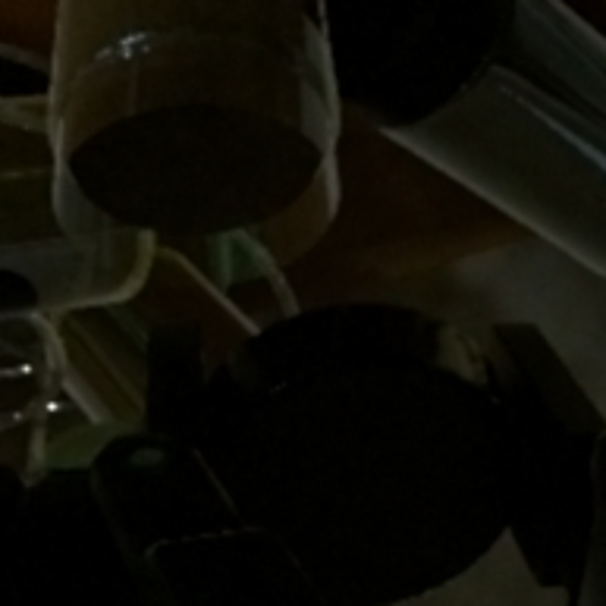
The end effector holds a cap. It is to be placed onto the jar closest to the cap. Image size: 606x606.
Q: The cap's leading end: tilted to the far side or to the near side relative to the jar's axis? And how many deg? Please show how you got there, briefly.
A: If it were straight, the cap would be seen about 62° from end-on
It's seen about 40° from end-on
Its tail end leans 62 - 40 = 22° to the near side, so its leading end points to the far side
So: 22° to the far side

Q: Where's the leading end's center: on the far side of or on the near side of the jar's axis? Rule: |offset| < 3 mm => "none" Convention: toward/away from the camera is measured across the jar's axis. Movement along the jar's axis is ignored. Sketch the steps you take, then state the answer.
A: Leading end at [349, 434], jar at [194, 156]
Gap along the axis ≈ 37.2 mm
Pushed straight on, it lands at [325, 225]
Its miss has a component of 78.9 px to the far side
Scale that way ≈ 4.28 px/mm
Offset = 78.9 / 4.28 = 18.4 mm
So: far side

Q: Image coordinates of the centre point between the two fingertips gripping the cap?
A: [339, 389]

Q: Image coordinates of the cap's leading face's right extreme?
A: [504, 417]

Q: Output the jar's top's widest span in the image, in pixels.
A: 257

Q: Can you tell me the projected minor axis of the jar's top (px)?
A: 172

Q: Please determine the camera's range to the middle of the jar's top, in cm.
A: 17.4 cm

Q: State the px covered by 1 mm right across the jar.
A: 6.9

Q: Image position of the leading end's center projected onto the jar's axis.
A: [201, 376]
